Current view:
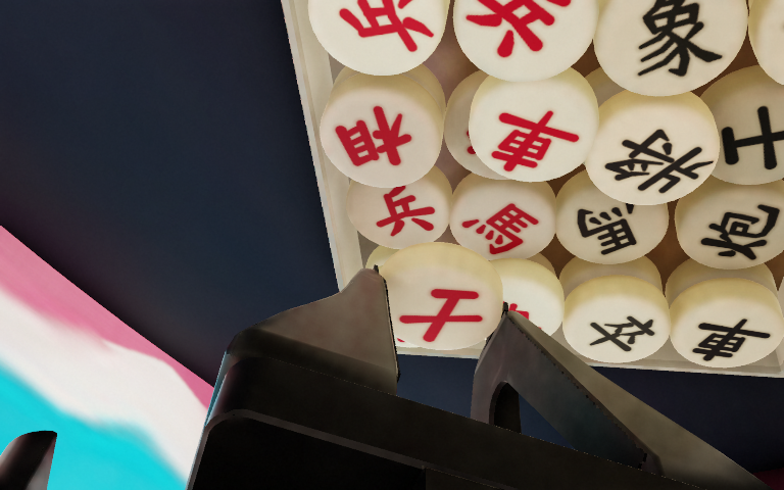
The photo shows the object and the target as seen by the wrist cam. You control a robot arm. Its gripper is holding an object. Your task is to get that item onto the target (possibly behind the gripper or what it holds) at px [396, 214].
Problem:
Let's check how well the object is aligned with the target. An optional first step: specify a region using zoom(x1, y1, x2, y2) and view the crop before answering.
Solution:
zoom(330, 70, 690, 430)
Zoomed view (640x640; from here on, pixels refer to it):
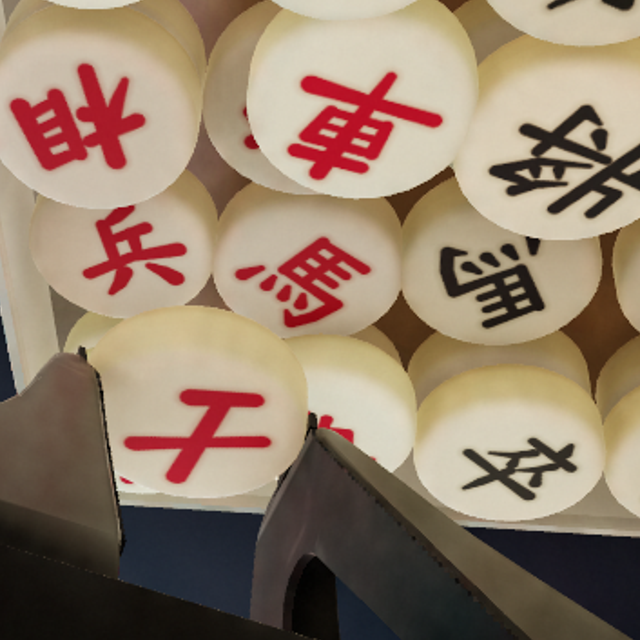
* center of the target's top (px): (119, 256)
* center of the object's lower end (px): (196, 376)
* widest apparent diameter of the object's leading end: 220 px
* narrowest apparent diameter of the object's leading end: 146 px
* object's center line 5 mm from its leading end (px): (193, 408)
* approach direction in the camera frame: [0.15, -0.69, 0.71]
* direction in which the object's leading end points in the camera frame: [0.13, -0.71, 0.69]
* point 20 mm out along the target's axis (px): (96, 358)
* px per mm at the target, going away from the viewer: 5.3
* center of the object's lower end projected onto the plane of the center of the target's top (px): (218, 225)
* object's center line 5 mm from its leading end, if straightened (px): (192, 407)
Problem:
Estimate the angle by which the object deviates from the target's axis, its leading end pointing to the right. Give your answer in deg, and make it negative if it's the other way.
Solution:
-1
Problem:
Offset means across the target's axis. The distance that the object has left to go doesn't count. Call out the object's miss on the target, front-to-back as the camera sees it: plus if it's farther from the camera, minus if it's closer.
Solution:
-9 mm
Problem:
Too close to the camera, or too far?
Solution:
Too close.
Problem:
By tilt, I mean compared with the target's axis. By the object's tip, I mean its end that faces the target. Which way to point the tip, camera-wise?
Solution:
Away from the camera.
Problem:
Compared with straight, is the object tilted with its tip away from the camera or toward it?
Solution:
It's tilted with its tip toward the camera.
